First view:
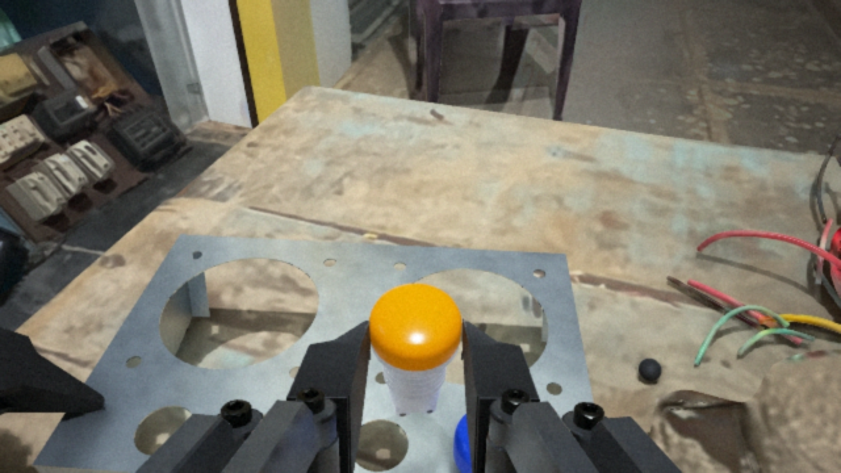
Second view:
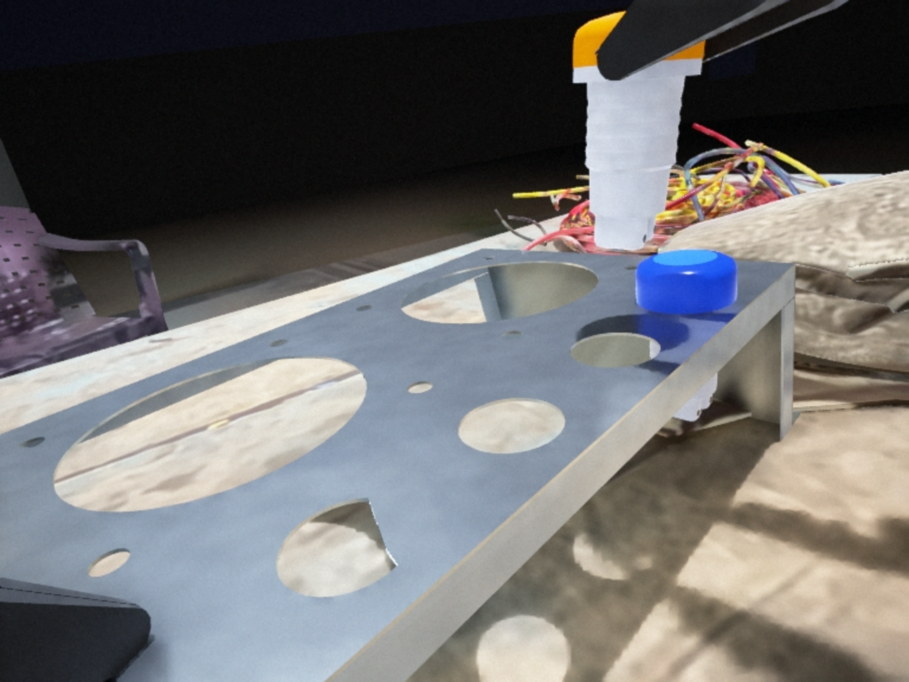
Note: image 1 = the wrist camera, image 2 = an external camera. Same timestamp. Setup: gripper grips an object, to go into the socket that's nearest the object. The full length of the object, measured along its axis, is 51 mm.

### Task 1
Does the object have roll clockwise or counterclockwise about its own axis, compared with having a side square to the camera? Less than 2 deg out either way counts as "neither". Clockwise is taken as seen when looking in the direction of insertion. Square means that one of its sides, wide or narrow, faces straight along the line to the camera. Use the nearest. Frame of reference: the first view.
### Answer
counterclockwise
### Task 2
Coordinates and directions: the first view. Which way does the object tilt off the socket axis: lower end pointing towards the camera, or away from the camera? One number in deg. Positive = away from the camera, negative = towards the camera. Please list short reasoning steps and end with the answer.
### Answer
Lower end at (413, 402)
50 mm back along its center line: (415, 312)
If it were straight, that would be at (413, 299)
The difference has a component of 13.1 px towards the camera
At about 2.45 px/mm, that's 13.1 / 2.45 = 5.3 mm
Its back end leans asin(5.3 / 50) = 6° that way, so its lower end points away from the camera
Answer: 6
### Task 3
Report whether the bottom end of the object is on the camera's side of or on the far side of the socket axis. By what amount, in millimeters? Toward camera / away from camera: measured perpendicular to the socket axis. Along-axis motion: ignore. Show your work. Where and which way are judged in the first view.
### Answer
The first view: lower end at (413, 402), socket at (379, 444)
The second view: lower end at (624, 244), socket at (614, 349)
Let g be the gap along the axis, d the offset away from the first view's camera, and s the offset to the right in the first view
s ≈ 12.9 mm
In the first view it looks 12.7 mm out along the axis: 0.53 g + 0.84 d - 0.04 s = 12.7
In the second view it looks 26.0 mm out along the axis: 0.92 g + 0.15 d + 0.37 s = 26.0
Solving: g = 22.9 mm, d = 1.3 mm
Answer: far side, 1.3 mm
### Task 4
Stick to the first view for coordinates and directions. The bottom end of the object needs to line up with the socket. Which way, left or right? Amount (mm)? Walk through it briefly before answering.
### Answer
Lower end at (413, 402), socket at (379, 444)
Gap along the axis ≈ 23.0 mm
Pushed straight in, it lands at (414, 439)
Its miss has a component of 34.8 px right
Scale that way ≈ 2.7 px/mm
Offset = 34.8 / 2.7 = 12.9 mm
Answer: left, 12.9 mm
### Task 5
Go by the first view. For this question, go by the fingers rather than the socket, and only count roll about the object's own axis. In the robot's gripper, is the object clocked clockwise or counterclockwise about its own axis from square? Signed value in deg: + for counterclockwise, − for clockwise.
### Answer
8
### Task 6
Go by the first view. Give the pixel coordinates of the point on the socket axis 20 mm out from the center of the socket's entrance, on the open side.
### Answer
(377, 412)
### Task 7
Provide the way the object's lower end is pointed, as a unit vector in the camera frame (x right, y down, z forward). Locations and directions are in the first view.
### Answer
[-0.02, 0.71, 0.70]
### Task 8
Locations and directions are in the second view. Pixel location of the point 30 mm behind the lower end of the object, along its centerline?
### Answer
(632, 115)
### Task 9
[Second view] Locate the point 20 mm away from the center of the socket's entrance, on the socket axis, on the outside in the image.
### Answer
(609, 270)
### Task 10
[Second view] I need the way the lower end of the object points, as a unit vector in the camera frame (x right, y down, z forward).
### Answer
[0.06, 0.91, 0.41]
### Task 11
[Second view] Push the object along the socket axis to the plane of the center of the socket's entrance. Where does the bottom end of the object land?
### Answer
(628, 329)
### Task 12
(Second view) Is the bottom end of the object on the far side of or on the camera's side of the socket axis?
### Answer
far side
